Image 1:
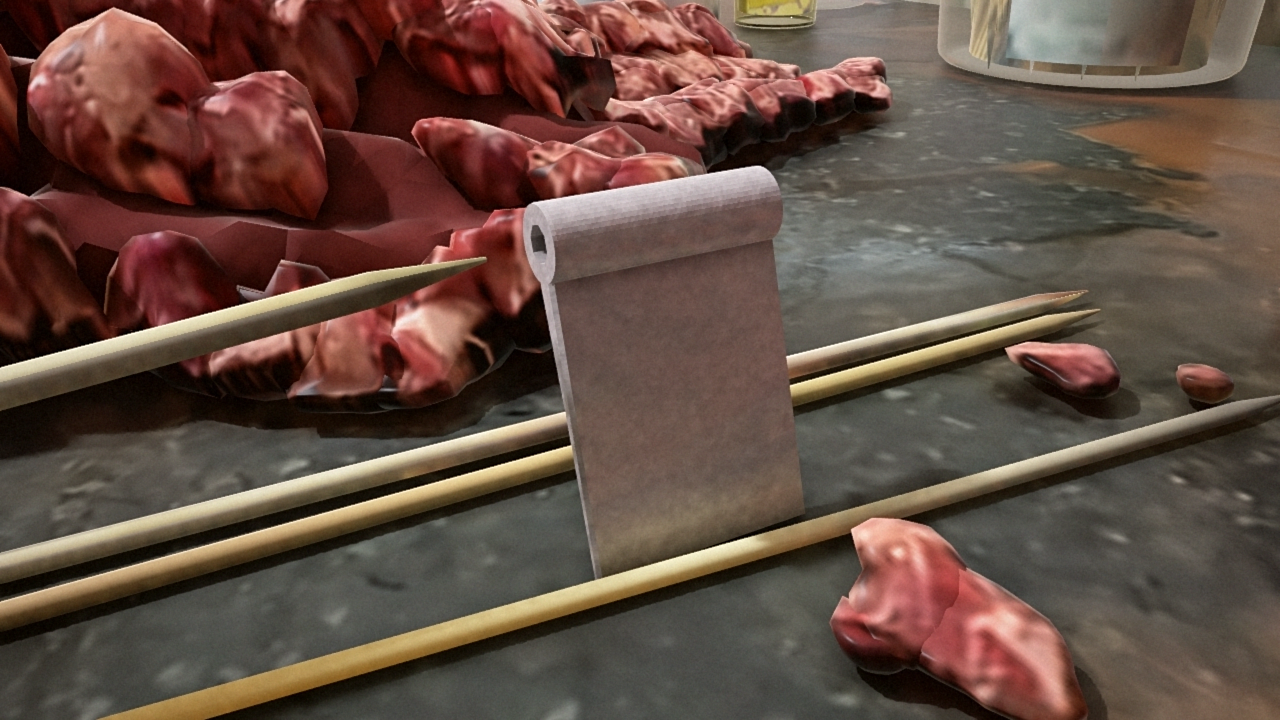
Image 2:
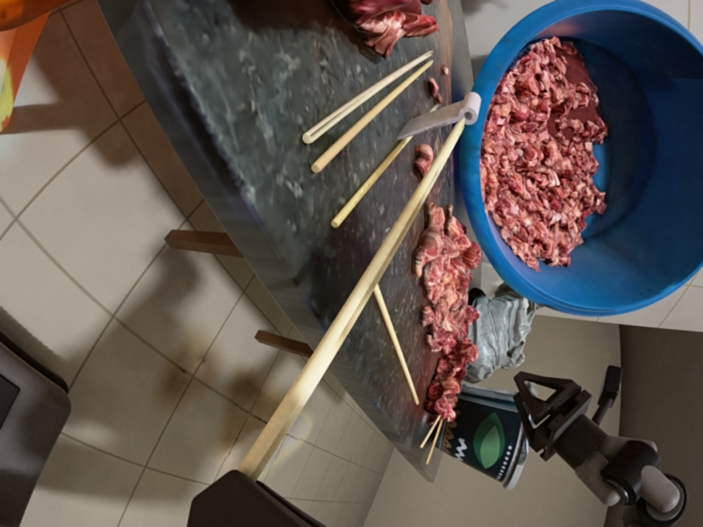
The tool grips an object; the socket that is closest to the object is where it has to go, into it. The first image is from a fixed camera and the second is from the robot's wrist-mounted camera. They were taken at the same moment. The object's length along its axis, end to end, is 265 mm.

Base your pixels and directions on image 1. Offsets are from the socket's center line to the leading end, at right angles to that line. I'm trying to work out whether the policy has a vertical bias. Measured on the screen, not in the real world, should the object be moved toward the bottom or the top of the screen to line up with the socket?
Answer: Top

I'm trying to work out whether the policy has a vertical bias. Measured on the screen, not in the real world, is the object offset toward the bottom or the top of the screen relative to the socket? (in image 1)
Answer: Bottom

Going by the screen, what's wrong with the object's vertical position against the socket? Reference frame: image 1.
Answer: It's low

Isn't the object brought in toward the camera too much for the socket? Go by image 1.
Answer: No

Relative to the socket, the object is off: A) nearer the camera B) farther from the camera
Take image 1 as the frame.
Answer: B

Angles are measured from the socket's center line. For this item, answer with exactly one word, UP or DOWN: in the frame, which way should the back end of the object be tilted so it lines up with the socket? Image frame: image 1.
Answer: UP
